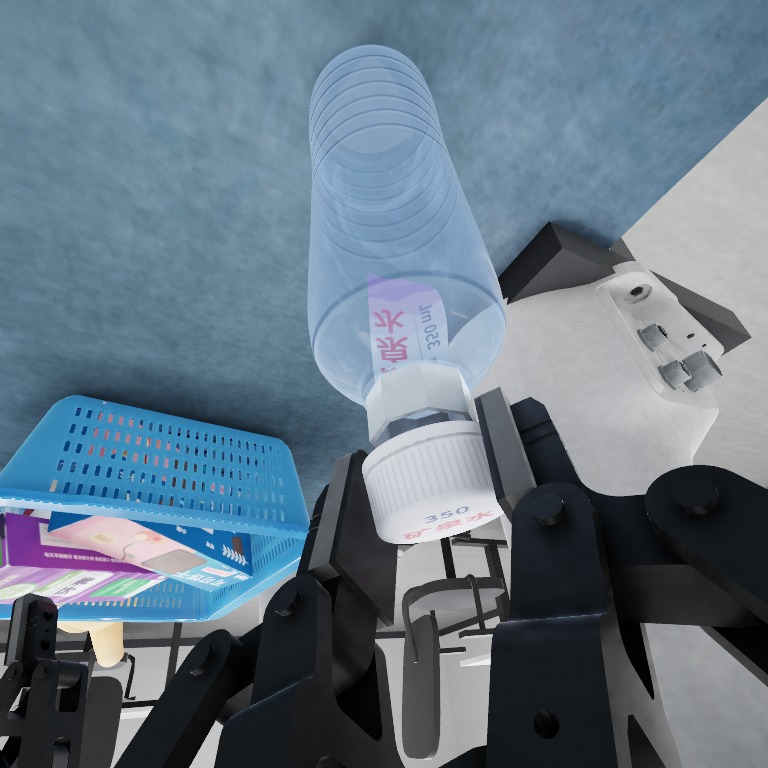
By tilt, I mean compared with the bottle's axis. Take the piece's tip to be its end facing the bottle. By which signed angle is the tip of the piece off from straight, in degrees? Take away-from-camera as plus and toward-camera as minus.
-5°
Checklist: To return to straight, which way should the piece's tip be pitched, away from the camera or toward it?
The tip should be pitched 5° away from the camera.
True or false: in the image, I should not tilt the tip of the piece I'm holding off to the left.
True
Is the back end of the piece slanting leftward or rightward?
It slants rightward.
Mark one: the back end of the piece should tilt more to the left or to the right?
left
